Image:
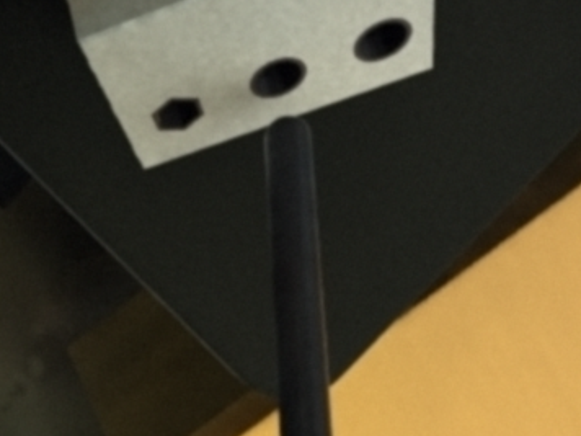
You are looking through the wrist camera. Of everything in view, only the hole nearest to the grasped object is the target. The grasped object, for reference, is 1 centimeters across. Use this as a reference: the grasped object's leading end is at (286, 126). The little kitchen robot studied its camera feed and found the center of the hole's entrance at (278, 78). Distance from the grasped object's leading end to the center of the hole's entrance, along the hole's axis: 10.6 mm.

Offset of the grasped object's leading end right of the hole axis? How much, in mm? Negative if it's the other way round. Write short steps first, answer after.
Leading end at (286, 126), hole at (278, 78)
Gap along the axis ≈ 10.6 mm
Pushed straight in, it lands at (275, 85)
Its miss has a component of 4.7 px left
Scale that way ≈ 4.67 px/mm
Offset = 4.7 / 4.67 = 1.0 mm
Final answer: -1.0
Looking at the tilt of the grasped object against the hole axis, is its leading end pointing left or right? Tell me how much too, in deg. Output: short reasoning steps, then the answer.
Leading end at (286, 126)
50 mm back along its center line: (298, 318)
If it were straight, that would be at (344, 334)
The difference has a component of 38.6 px left
At about 5.01 px/mm, that's 38.6 / 5.01 = 7.7 mm
Its rear end leans asin(7.7 / 50) = 9° that way, so its leading end points right
Final answer: Right, 9°
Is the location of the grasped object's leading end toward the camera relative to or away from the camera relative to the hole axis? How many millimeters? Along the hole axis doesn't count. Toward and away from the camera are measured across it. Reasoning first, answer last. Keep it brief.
Leading end at (286, 126), hole at (278, 78)
Gap along the axis ≈ 10.6 mm
Pushed straight in, it lands at (275, 85)
Its miss has a component of 5.9 px away from the camera
Scale that way ≈ 2.84 px/mm
Offset = 5.9 / 2.84 = 2.1 mm
Final answer: Away, 2.1 mm
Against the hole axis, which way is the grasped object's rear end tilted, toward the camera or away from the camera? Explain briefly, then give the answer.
If it were straight, the grasped object would be seen about 57° from end-on
It's seen about 45° from end-on
Its rear end leans 57 - 45 = 12° toward the camera, so its leading end points away from the camera
Final answer: Toward
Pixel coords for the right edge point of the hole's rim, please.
(301, 69)
